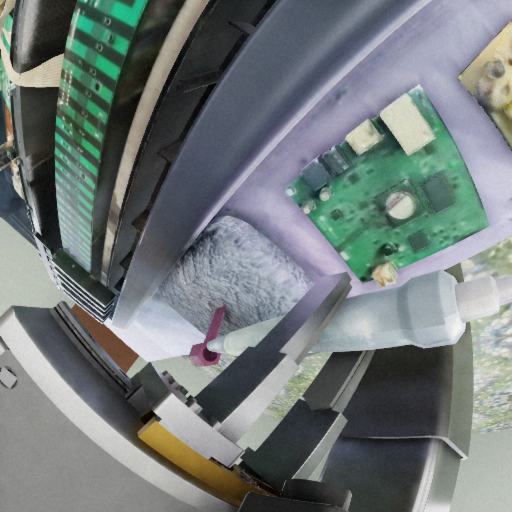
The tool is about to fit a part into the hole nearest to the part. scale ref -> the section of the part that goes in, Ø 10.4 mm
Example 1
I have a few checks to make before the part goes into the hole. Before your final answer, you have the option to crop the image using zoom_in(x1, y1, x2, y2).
zoom_in(170, 300, 270, 400)
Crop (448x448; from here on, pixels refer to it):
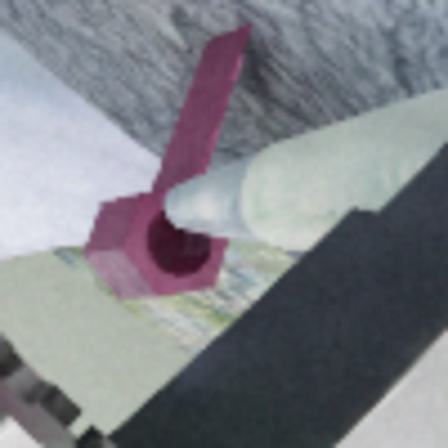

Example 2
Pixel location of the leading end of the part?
(184, 206)

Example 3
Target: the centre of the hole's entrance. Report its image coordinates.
(179, 241)

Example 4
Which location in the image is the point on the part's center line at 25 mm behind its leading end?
(257, 201)

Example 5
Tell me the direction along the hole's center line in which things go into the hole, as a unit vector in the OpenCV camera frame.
[-0.57, 0.38, 0.73]

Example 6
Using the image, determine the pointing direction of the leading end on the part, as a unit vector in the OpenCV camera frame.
[-0.59, 0.32, 0.74]

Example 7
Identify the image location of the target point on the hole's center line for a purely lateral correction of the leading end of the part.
(181, 240)

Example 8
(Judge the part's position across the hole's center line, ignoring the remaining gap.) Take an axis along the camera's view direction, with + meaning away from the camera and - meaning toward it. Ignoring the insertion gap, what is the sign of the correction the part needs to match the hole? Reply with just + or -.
-

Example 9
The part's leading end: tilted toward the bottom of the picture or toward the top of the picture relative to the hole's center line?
up

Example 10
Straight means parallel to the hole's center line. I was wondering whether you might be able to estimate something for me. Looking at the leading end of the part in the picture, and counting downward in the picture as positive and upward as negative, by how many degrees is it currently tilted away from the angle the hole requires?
-3.5°
